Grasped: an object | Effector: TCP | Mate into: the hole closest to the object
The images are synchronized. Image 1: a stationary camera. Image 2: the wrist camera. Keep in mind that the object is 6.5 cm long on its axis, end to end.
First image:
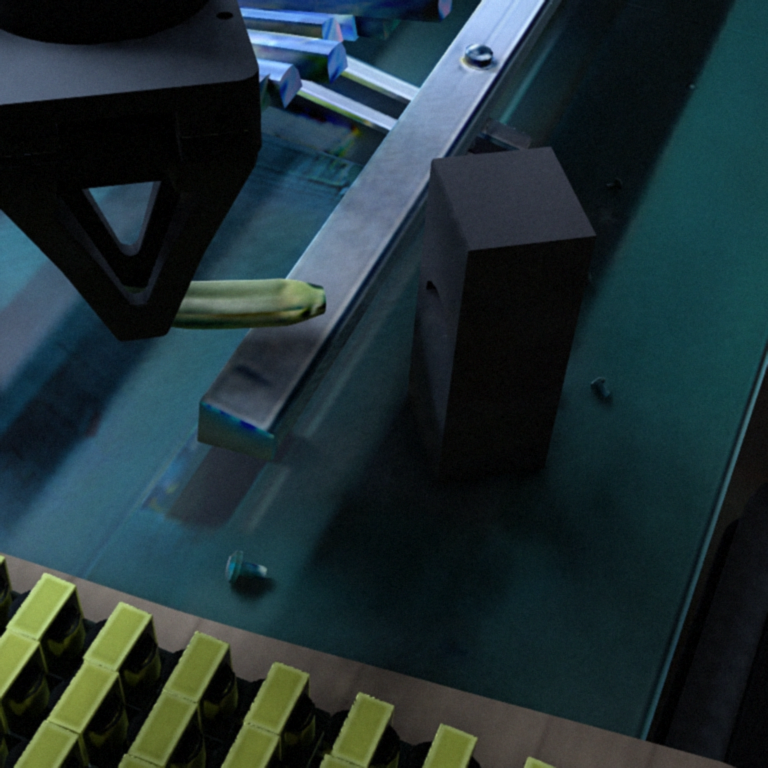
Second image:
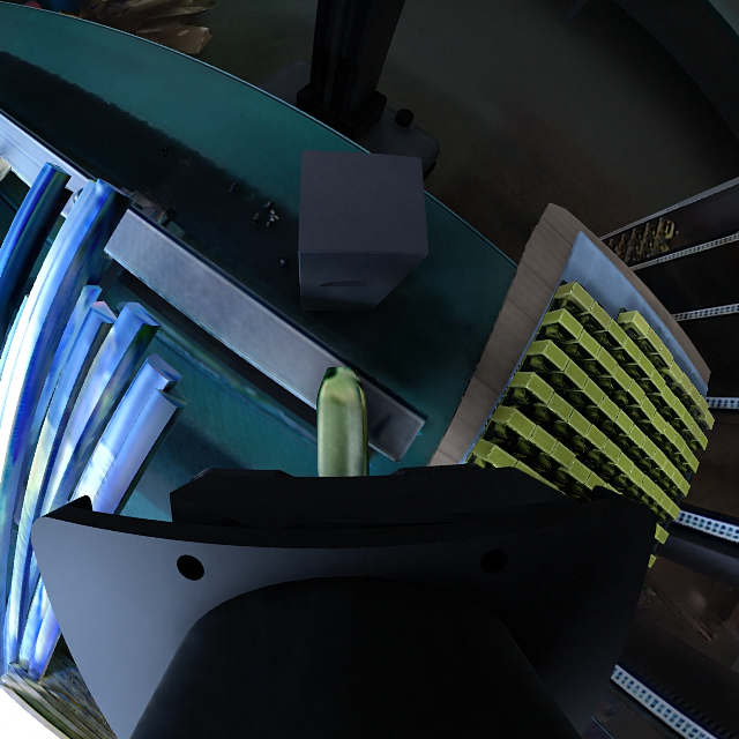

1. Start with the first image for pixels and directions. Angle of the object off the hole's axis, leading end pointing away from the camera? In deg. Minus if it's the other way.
2

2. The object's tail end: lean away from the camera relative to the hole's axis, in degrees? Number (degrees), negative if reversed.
-2

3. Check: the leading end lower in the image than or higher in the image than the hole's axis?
higher

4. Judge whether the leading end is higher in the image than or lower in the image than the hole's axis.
higher

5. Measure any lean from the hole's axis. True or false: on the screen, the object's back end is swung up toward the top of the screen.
True
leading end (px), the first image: (324, 296)
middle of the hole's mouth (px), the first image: (437, 304)
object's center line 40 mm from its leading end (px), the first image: (191, 302)
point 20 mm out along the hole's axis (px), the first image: (373, 312)
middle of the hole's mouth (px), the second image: (349, 283)
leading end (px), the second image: (341, 367)
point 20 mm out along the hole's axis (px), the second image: (350, 331)
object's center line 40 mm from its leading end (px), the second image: (342, 470)
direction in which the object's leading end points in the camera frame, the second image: [-0.01, -0.99, 0.10]
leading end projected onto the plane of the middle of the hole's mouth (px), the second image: (340, 280)
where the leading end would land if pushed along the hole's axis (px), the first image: (434, 283)
